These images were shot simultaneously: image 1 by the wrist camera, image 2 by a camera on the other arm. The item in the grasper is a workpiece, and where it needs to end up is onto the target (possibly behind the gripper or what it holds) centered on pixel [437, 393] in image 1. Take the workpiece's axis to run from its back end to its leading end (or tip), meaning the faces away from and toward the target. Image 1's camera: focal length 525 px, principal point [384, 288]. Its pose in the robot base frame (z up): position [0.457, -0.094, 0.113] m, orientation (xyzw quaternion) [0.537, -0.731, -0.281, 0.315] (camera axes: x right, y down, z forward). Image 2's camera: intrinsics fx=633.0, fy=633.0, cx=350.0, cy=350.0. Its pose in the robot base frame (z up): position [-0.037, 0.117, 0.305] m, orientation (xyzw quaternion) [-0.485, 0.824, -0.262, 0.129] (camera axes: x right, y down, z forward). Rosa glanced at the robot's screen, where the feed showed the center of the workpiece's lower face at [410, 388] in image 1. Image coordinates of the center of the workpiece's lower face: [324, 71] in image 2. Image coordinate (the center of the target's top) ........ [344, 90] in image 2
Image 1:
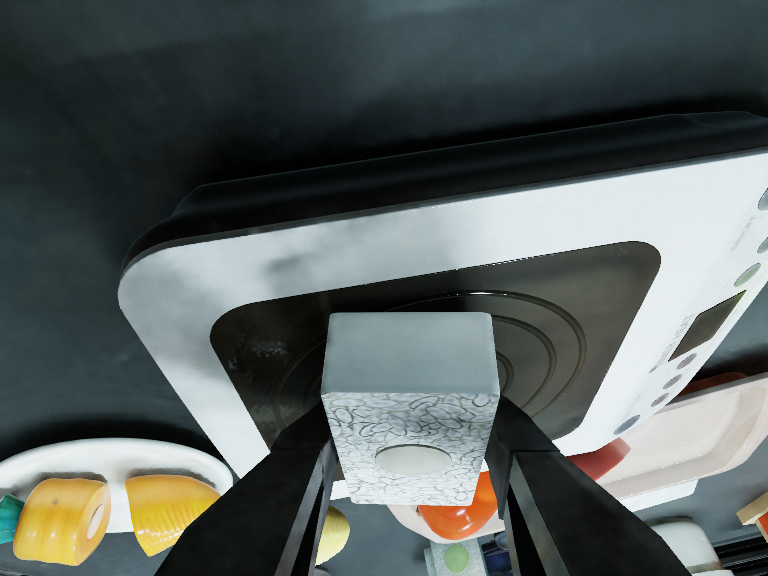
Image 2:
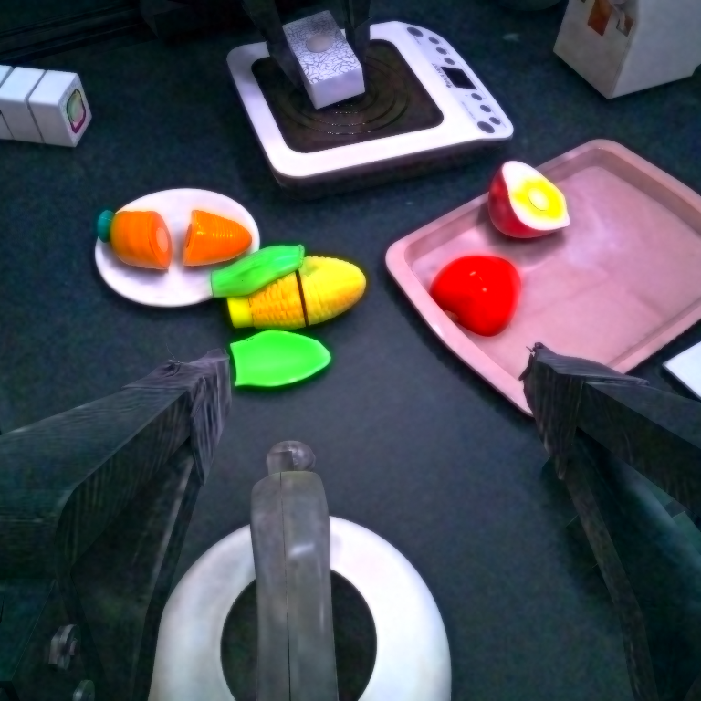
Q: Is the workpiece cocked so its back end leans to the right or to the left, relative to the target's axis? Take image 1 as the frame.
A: Left
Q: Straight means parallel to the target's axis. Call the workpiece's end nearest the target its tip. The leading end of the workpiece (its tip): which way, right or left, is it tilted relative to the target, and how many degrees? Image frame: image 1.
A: Right, 11°
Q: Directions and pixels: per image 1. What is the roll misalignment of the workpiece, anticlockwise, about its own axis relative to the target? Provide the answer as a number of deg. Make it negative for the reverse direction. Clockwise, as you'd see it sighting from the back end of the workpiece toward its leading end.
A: -1
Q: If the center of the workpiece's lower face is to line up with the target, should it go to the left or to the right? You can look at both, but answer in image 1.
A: Right
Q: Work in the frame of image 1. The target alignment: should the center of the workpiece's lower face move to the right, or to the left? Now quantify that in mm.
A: Right, 7.1 mm
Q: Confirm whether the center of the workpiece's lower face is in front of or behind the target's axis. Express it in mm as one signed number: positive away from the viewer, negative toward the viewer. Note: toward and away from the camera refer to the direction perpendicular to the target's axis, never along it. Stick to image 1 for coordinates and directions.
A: -17.9
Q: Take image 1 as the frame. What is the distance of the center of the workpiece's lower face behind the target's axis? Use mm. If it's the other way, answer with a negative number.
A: -17.9
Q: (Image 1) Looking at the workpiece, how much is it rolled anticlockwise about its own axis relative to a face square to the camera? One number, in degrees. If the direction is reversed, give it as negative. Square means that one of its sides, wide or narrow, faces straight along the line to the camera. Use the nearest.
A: 0
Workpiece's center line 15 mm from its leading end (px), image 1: [410, 439]
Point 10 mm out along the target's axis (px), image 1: [444, 423]
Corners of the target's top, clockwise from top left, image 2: [218, 47], [396, 19], [483, 137], [277, 180]
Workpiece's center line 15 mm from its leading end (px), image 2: [321, 52]
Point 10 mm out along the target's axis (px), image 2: [345, 77]
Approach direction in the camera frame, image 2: [-0.04, 0.56, 0.83]
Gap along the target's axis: 5.9 mm
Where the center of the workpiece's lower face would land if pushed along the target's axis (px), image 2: [324, 78]
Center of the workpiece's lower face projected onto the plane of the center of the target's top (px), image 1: [406, 370]
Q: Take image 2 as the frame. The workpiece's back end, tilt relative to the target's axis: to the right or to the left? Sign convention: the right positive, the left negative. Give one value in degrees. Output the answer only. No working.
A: -10
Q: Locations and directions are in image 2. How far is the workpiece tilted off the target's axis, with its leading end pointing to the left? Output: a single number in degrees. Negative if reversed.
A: -10
